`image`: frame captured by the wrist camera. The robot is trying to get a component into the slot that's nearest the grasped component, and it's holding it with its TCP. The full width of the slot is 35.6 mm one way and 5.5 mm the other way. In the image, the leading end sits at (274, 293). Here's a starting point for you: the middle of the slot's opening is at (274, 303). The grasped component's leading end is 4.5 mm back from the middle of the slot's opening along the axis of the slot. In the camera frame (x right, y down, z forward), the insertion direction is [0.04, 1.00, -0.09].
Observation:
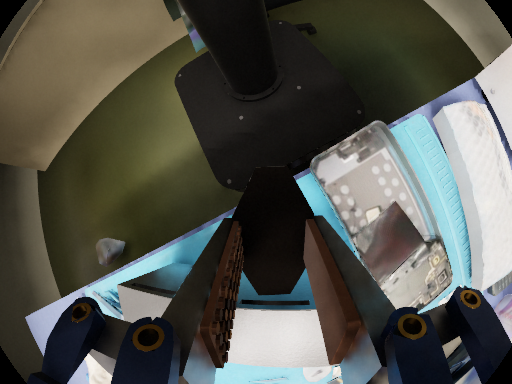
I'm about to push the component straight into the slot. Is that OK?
Not yet. Swing the component's back end 21.1° farther from the camera, pivoting on its leading end. Turn it 8.6° clockwise, as seen from its back end. Shift the component 2 mm closer to the camera. Then guide it straight in.
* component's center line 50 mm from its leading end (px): (272, 201)
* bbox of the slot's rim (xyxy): [238, 299, 309, 304]
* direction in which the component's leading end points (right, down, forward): [0.05, 0.96, 0.28]
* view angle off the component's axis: 45.4°
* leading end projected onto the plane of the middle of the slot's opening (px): (274, 301)
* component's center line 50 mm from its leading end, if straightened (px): (271, 196)
